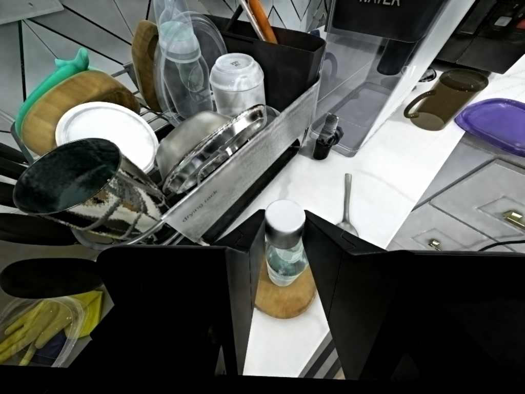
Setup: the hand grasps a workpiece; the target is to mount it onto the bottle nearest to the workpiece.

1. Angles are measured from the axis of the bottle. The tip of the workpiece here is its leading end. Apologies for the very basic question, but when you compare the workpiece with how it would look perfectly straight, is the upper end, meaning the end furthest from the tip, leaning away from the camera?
Yes

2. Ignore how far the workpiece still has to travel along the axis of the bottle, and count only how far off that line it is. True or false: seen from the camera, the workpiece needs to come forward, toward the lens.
True

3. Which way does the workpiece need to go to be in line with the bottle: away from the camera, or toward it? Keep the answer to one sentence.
It needs to go toward the camera.

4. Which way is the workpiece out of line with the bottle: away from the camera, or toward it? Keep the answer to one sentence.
It is out of line away from the camera.

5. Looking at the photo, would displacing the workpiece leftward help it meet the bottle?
No
